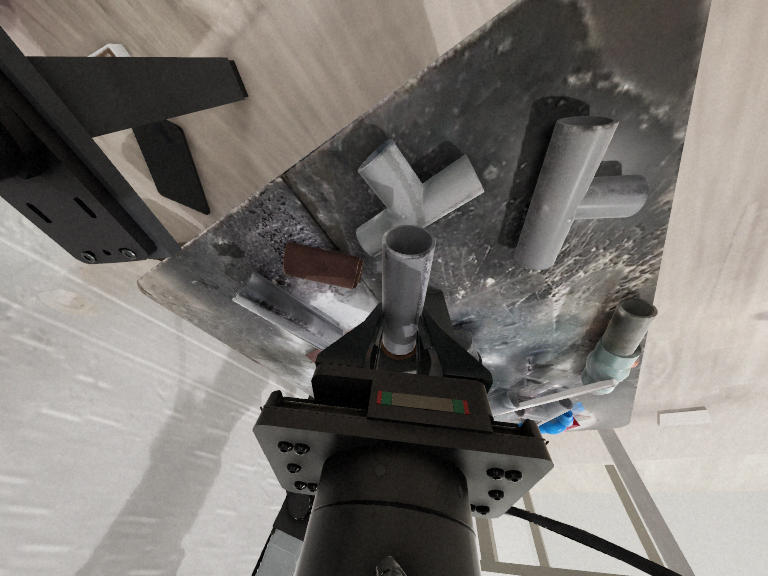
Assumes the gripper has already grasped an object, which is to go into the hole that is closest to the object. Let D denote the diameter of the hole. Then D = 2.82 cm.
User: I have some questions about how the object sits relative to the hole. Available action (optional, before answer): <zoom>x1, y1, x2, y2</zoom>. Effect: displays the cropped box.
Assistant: <zoom>320, 220, 500, 400</zoom>
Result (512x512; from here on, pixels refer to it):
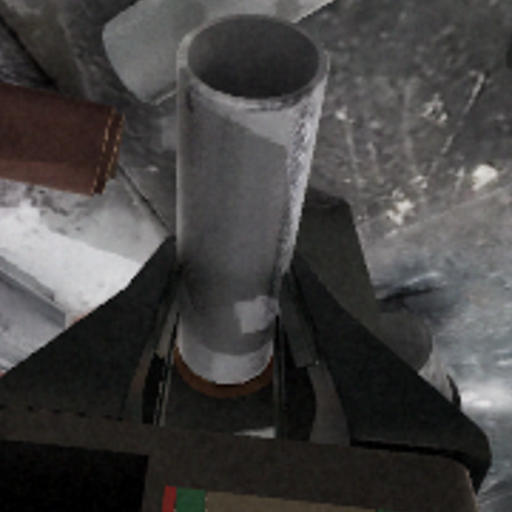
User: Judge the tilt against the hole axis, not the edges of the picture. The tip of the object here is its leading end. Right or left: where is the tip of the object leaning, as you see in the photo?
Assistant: left
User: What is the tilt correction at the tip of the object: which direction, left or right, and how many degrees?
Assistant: Right, 13°
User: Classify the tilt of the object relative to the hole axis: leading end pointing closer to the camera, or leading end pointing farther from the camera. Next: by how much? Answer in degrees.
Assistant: 9 degrees farther
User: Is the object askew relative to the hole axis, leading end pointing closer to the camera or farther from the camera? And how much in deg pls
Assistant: 9 degrees farther
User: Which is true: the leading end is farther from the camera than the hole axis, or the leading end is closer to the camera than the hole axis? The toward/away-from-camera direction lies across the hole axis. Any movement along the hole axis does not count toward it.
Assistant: Closer
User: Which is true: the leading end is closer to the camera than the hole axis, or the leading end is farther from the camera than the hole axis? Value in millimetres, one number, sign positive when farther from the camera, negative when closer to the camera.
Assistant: -4.5
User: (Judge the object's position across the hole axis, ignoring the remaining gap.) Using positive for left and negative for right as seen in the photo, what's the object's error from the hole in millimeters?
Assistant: +1.4 mm
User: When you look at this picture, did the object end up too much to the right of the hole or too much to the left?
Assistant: left
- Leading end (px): (225, 340)
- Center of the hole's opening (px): (232, 343)
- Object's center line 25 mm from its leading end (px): (230, 289)
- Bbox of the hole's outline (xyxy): [185, 305, 280, 386]
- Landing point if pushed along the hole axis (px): (231, 357)
